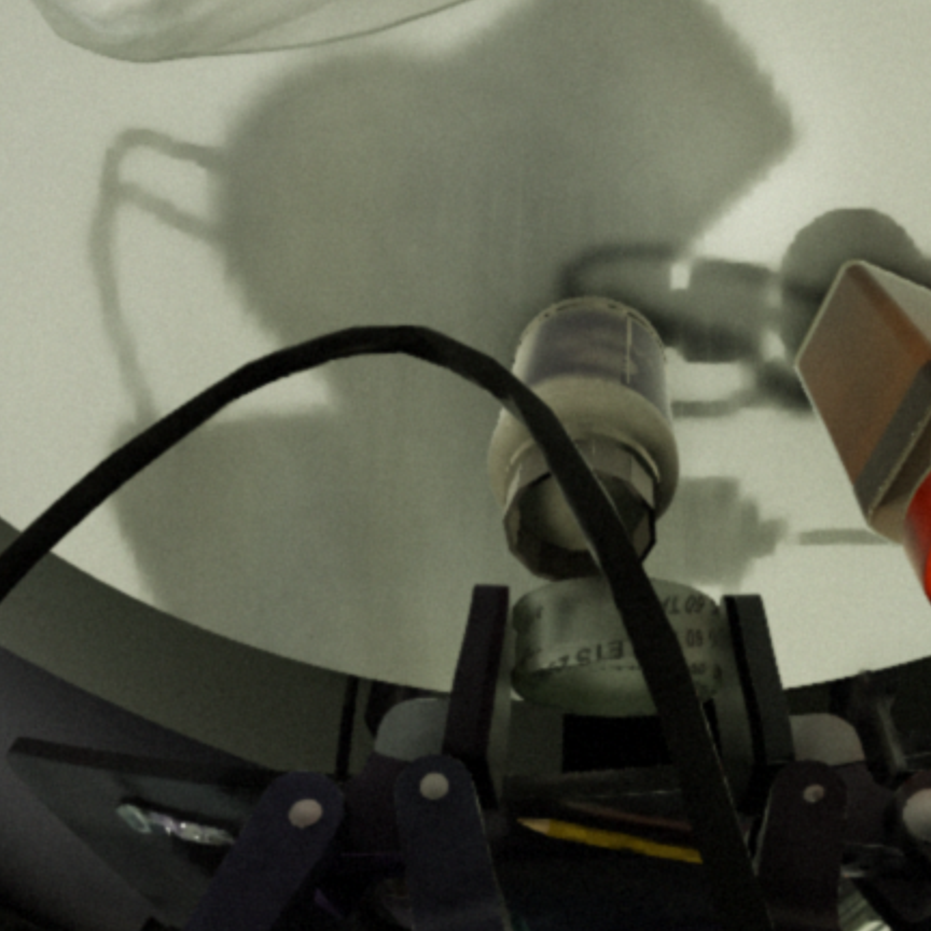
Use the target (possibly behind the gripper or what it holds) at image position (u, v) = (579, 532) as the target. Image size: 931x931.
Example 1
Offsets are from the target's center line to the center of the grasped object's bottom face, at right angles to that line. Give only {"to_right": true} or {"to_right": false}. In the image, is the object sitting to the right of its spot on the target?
{"to_right": true}
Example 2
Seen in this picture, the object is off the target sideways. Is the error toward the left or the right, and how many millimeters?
Toward the right, 8 mm
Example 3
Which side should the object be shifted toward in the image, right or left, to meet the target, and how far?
Left, 8 mm
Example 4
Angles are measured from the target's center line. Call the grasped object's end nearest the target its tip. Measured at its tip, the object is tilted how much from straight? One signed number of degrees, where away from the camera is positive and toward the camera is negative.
-23°
